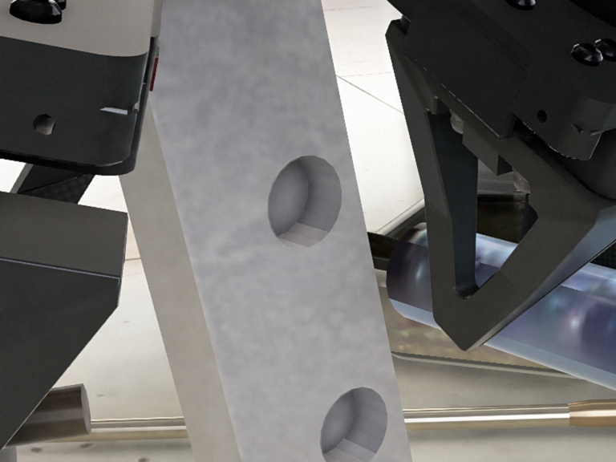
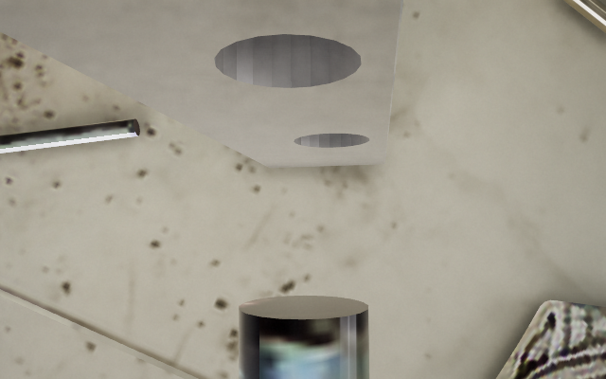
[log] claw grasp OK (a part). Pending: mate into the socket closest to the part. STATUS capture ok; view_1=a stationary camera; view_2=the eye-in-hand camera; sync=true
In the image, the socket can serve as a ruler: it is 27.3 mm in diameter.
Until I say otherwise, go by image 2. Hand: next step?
Move the part 3 mm left and 11 mm towards the camera. Then slide it straight in.
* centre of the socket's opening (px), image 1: (305, 202)
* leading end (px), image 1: (423, 270)
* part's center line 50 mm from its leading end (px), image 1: (565, 313)
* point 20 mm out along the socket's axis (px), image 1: (349, 214)
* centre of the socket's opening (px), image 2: (288, 65)
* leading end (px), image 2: (303, 305)
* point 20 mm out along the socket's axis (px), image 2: (289, 170)
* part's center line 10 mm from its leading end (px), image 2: (303, 355)
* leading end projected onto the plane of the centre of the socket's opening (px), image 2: (301, 84)
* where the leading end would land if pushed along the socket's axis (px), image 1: (314, 237)
